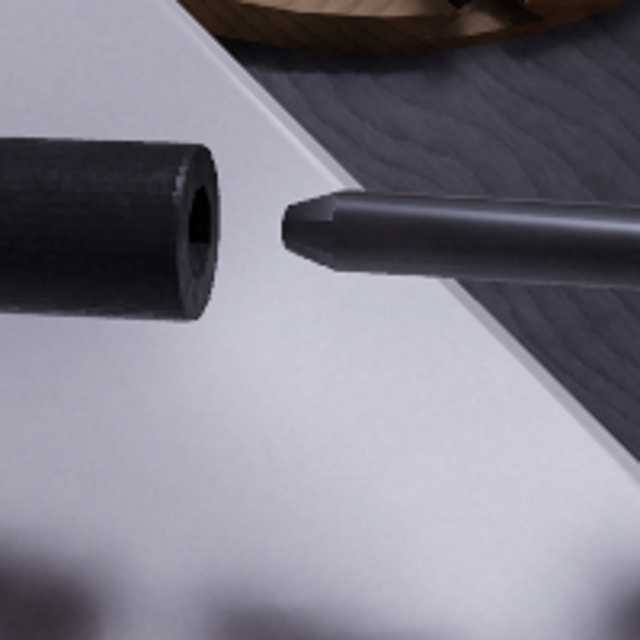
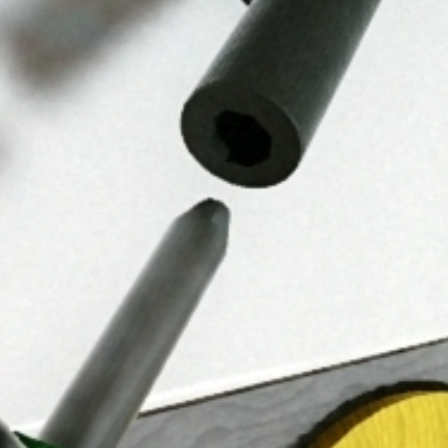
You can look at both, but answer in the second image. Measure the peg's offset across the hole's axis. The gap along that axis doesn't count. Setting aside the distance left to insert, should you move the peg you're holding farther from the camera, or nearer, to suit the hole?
Nearer
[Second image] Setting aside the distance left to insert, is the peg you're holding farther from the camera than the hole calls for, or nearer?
Farther
